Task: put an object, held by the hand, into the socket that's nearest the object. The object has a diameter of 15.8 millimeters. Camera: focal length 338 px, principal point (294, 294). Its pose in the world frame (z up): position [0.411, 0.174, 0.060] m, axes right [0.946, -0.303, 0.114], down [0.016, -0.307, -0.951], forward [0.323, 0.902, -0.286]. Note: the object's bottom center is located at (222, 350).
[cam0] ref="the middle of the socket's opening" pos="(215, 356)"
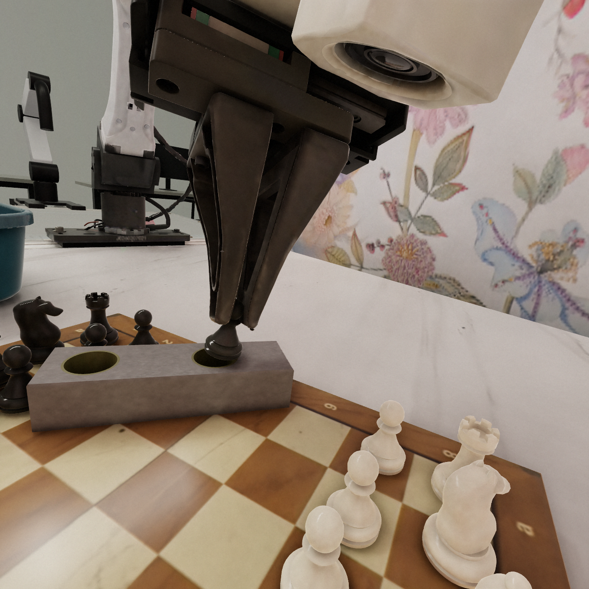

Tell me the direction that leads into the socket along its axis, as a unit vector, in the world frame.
[0.00, 0.00, -1.00]
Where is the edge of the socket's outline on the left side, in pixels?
(193, 356)
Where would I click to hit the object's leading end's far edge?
(222, 342)
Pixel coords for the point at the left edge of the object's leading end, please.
(203, 347)
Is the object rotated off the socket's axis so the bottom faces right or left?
Left
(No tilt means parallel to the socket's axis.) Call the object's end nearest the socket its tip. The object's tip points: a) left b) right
a
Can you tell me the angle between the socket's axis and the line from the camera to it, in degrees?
62°
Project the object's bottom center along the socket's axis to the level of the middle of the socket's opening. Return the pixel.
(222, 357)
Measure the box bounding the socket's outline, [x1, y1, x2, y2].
[193, 347, 235, 367]
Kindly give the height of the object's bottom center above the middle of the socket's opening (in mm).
3 mm
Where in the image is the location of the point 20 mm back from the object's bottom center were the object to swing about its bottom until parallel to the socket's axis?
(225, 306)
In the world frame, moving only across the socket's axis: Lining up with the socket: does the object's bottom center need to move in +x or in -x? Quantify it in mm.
-x, 3 mm
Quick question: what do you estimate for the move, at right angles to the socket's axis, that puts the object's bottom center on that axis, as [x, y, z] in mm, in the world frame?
[-2.9, 0.7, 0.0]
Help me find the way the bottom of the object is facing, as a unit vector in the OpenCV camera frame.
[-0.29, 0.92, 0.27]
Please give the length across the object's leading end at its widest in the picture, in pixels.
37 px
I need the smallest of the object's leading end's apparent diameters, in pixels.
17 px
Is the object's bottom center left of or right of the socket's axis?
Right
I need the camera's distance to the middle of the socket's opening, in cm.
15.1 cm
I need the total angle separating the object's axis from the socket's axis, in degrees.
10°
